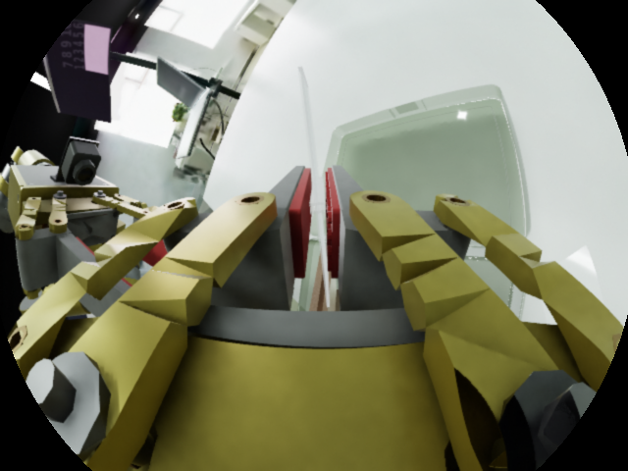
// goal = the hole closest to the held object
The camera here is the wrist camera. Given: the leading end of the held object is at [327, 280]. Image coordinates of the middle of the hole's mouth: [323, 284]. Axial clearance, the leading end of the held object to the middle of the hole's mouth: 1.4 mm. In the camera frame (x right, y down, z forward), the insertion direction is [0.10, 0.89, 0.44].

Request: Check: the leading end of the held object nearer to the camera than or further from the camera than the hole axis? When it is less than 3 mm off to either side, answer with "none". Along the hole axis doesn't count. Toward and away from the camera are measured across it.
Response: none
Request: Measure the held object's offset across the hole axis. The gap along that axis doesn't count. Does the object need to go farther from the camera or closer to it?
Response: Closer to the camera, by 1.7 mm.
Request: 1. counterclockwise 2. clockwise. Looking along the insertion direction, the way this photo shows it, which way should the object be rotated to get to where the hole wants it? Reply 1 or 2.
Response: 2
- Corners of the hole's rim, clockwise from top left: [324, 261], [328, 261], [321, 313], [316, 313]
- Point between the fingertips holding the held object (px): [318, 190]
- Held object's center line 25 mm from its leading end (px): [323, 244]
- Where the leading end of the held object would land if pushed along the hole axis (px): [327, 282]
